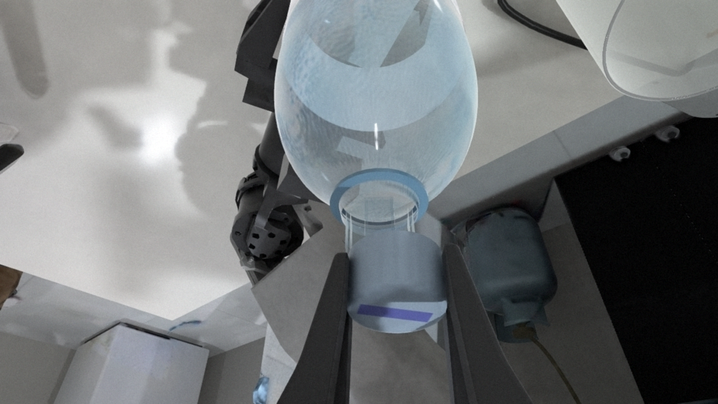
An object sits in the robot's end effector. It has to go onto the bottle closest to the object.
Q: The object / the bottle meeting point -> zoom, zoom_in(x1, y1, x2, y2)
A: zoom_in(300, 200, 460, 360)
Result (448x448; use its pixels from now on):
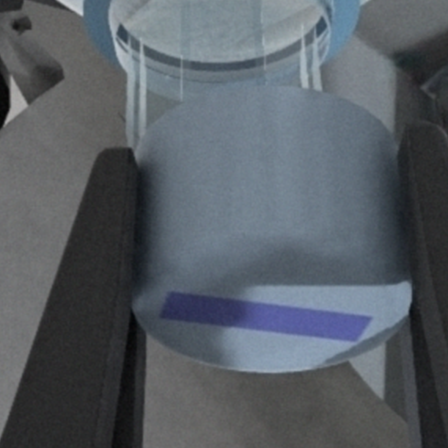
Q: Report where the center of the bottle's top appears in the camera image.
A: (226, 150)
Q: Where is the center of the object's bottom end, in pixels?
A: (265, 167)
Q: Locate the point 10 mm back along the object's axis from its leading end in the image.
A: (268, 248)
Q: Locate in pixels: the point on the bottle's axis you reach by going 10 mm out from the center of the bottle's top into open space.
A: (229, 233)
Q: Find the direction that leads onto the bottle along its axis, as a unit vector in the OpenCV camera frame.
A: [0.00, -0.78, 0.63]
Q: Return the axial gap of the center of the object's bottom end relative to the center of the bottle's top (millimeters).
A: 2.0
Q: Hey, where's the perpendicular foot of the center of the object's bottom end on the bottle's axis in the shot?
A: (226, 166)
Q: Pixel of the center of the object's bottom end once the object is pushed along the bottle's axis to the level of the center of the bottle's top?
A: (264, 152)
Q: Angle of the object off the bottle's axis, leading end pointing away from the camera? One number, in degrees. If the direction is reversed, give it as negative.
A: 4
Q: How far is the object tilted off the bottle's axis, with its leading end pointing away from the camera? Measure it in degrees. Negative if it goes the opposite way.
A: 4
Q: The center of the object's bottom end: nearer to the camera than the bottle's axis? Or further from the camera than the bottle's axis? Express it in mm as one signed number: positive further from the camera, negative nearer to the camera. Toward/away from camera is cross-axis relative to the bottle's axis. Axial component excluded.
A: 0.7
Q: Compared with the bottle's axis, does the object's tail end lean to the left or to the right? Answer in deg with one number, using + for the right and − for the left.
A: -1
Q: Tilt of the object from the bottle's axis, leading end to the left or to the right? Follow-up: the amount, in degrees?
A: 1° right
